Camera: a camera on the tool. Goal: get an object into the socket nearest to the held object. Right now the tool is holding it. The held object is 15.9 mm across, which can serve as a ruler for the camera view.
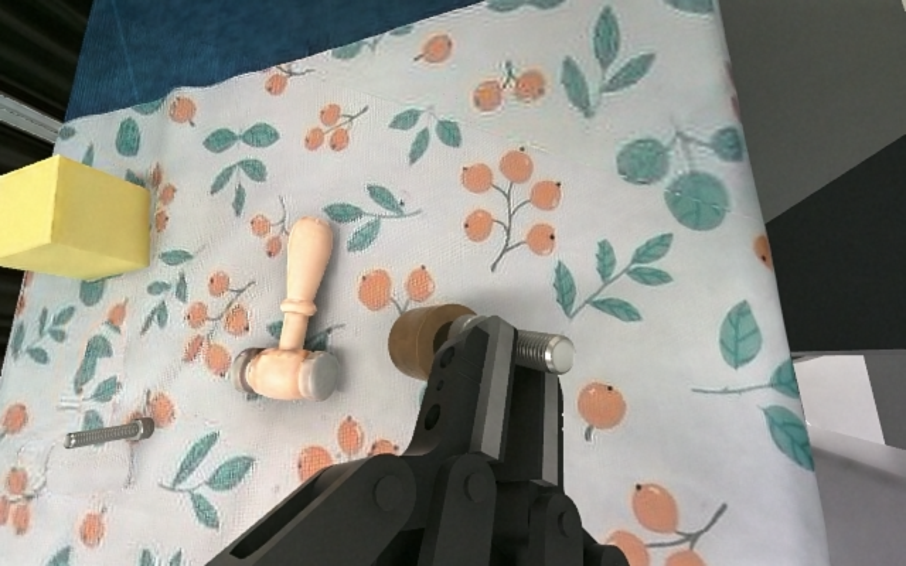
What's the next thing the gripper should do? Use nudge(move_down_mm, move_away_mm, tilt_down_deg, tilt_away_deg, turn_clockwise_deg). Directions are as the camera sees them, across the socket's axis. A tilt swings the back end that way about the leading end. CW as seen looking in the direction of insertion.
nudge(3.7, 8.8, -4, 3, 0)
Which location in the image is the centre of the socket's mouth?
(454, 345)
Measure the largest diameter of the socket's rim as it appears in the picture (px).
49 px
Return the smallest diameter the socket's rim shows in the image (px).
42 px
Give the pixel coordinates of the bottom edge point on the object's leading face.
(464, 358)
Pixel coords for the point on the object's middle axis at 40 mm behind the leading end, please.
(537, 350)
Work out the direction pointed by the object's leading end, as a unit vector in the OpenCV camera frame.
[-0.44, 0.04, 0.90]
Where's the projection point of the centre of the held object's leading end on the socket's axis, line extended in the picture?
(486, 347)
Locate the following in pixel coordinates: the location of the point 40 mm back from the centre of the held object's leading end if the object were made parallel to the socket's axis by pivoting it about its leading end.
(543, 339)
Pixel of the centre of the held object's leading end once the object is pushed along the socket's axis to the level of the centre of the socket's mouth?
(437, 335)
